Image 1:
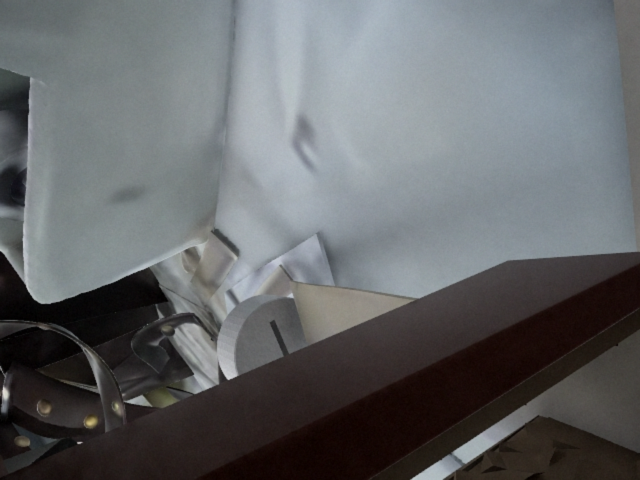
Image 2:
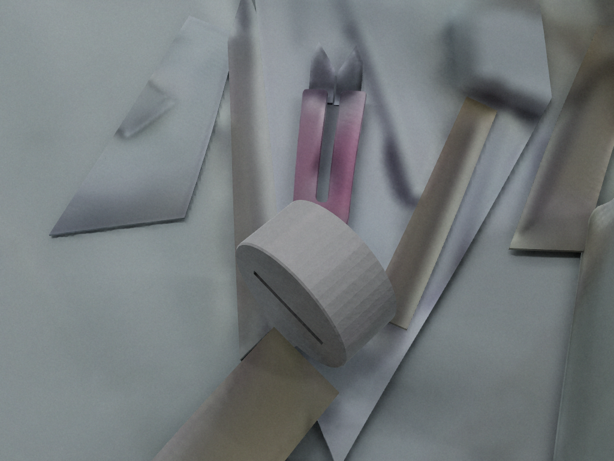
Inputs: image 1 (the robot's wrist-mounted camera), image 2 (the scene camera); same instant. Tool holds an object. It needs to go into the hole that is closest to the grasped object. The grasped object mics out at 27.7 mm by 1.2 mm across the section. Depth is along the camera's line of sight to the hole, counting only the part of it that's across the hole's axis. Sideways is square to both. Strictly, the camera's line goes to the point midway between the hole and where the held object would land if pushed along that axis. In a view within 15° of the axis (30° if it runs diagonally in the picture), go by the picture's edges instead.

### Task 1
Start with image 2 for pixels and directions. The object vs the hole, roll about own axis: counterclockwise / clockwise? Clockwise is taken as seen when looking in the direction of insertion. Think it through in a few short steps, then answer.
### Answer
Across its leading end, its midline runs from (273, 327) to (340, 390)
Matched to the hole, that would run from (271, 330) to (343, 388)
So it's rolled about 8° clockwise
Final answer: Clockwise
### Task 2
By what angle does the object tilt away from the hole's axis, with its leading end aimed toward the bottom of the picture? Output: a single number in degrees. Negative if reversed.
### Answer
-6
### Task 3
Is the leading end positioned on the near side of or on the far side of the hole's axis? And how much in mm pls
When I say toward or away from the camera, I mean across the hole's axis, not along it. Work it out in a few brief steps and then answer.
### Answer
Image 2: leading end at (306, 358), hole at (287, 307)
Image 1: leading end at (298, 310), hole at (284, 350)
Let g be the gap along the axis, d the offset away from image 2's camera, and s the offset downward in image 2
s ≈ 15.0 mm
In image 2 it looks 5.6 mm out along the axis: 0.96 g + 0.29 d - 0.01 s = 5.6
In image 1 it looks -17.9 mm across the axis (down is positive): -0.63 d - 0.78 s = -17.9
Solving: g = 3.0 mm, d = 9.8 mm
Final answer: Far side, 9.8 mm
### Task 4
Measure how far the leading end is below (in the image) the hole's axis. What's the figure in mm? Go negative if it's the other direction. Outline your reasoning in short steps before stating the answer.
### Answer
Leading end at (306, 358), hole at (287, 307)
Gap along the axis ≈ 3.1 mm
Pushed straight in, it lands at (314, 352)
Its miss has a component of 51.1 px toward the bottom of the picture
Scale that way ≈ 3.42 px/mm
Offset = 51.1 / 3.42 = 14.9 mm
Final answer: +14.9
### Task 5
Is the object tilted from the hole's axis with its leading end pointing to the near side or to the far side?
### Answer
Far side
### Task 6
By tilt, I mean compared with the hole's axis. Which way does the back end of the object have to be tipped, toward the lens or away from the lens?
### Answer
Away from the lens
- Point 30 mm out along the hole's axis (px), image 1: (320, 363)
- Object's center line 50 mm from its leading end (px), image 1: (331, 321)
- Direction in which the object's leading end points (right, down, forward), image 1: [-0.26, 0.07, 0.96]
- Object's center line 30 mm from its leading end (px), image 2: (245, 433)
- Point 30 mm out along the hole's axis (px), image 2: (207, 377)
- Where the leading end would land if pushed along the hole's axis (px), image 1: (295, 310)
